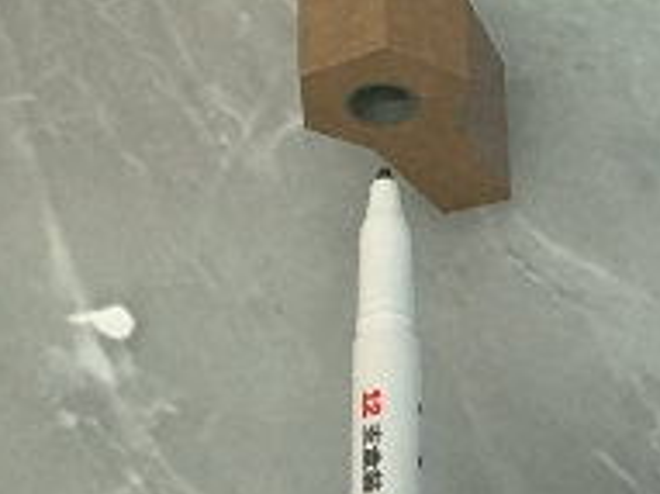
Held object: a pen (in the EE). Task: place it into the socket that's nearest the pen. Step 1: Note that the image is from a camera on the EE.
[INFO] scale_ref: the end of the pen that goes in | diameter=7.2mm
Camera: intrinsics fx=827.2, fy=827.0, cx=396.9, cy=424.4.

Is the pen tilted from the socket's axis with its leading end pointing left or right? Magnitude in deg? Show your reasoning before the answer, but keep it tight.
Leading end at (384, 167)
50 mm back along its center line: (387, 449)
If it were straight, that would be at (392, 469)
The difference has a component of 4.7 px left
At about 6.82 px/mm, that's 4.7 / 6.82 = 0.7 mm
Its back end leans asin(0.7 / 50) = 1° that way, so its leading end points right
Final answer: Right, 1°
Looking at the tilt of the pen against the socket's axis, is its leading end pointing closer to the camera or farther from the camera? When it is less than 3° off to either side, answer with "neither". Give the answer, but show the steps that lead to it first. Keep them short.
If it were straight, the pen would be seen about 62° from end-on
It's seen about 49° from end-on
Its back end leans 62 - 49 = 13° closer to the camera, so its leading end points farther from the camera
Final answer: Farther
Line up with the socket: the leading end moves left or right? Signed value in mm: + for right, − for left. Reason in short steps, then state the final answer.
Leading end at (384, 167), socket at (381, 104)
Gap along the axis ≈ 13.1 mm
Pushed straight in, it lands at (382, 95)
Its miss has a component of 1.1 px right
Scale that way ≈ 5.92 px/mm
Offset = 1.1 / 5.92 = 0.2 mm
Final answer: -0.2
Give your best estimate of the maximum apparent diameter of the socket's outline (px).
66 px
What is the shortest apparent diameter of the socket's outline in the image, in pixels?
37 px
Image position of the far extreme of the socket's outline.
(382, 122)
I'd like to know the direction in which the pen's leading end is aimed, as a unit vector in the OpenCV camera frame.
[-0.01, -0.92, 0.40]
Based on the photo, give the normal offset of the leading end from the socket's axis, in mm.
2.8 mm
